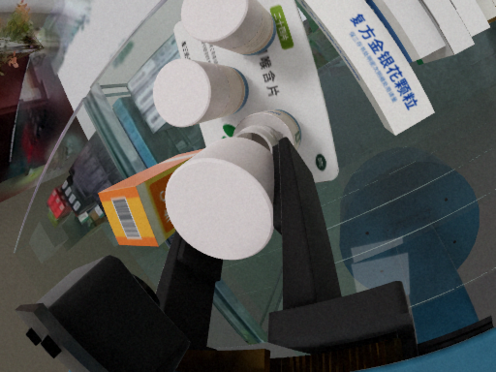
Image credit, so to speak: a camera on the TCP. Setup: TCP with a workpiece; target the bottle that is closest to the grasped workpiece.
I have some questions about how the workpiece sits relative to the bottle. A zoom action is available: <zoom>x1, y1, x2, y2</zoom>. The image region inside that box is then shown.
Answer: <zoom>150, 70, 330, 250</zoom>
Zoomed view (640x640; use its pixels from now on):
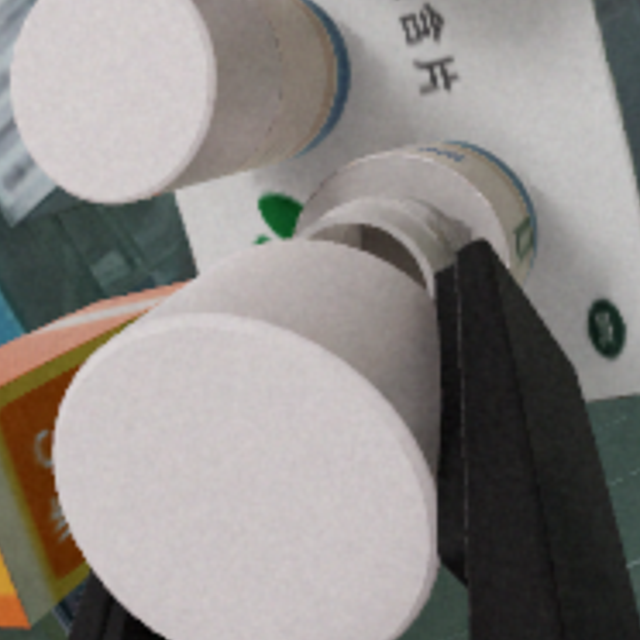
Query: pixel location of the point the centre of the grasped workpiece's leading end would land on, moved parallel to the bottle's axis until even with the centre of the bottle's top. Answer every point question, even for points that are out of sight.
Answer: (393, 328)
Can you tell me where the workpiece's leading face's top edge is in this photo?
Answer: (308, 238)
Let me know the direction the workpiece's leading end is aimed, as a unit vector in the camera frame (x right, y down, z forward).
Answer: [0.27, -0.42, 0.87]
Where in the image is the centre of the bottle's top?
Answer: (354, 298)
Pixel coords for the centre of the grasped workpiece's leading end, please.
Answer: (314, 403)
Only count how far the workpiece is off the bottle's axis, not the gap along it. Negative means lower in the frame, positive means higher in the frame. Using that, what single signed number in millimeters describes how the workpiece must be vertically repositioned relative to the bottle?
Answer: +4.3 mm
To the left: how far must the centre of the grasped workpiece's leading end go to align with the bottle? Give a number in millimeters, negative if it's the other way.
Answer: 6.2
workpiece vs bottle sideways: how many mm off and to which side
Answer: 6.2 mm, right
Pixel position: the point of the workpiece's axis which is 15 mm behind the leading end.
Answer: (271, 461)
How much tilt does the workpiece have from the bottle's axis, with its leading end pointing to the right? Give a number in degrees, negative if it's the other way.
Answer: -3
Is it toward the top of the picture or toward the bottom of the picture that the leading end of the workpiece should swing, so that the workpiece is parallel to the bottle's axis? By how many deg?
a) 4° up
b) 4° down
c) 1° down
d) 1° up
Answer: b
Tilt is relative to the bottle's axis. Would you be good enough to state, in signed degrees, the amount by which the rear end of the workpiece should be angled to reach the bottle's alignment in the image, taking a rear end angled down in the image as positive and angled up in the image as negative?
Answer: -4°
